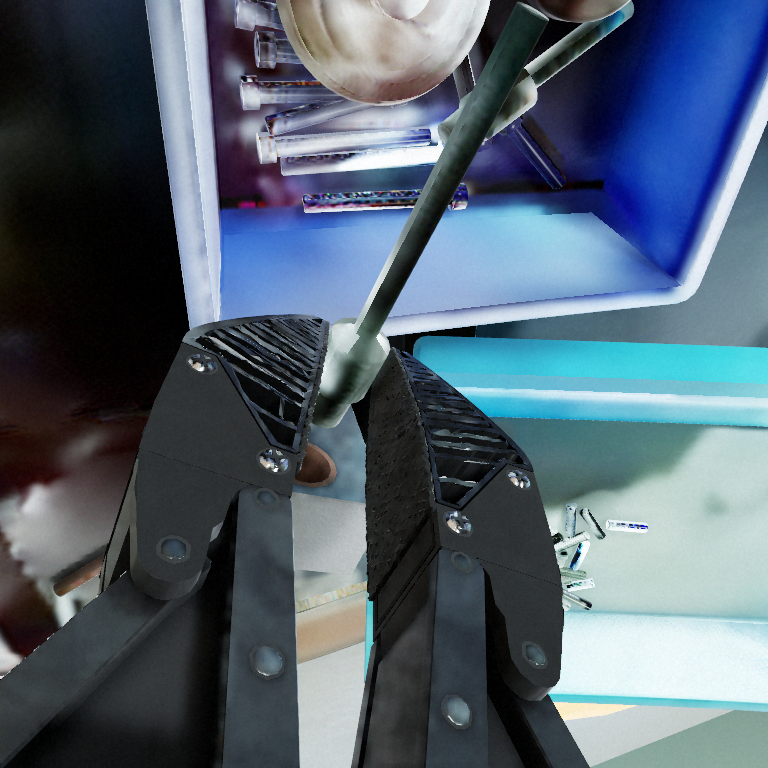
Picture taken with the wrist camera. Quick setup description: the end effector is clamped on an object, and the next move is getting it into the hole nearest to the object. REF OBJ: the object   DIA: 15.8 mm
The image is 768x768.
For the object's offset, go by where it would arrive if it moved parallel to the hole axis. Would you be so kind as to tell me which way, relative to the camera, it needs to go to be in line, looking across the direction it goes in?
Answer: Away from the camera
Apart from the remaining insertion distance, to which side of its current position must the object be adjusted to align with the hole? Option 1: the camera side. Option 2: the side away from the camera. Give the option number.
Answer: 2
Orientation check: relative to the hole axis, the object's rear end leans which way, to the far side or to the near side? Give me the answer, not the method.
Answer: Near side
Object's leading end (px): (322, 412)
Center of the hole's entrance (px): (301, 461)
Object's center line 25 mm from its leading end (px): (354, 352)
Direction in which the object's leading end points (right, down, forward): [-0.39, 0.65, 0.65]
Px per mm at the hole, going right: 3.3
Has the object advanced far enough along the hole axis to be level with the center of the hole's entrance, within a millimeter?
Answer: No
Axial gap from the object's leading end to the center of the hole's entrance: 20.5 mm
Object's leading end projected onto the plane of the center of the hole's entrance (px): (297, 467)
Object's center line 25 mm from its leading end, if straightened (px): (356, 339)
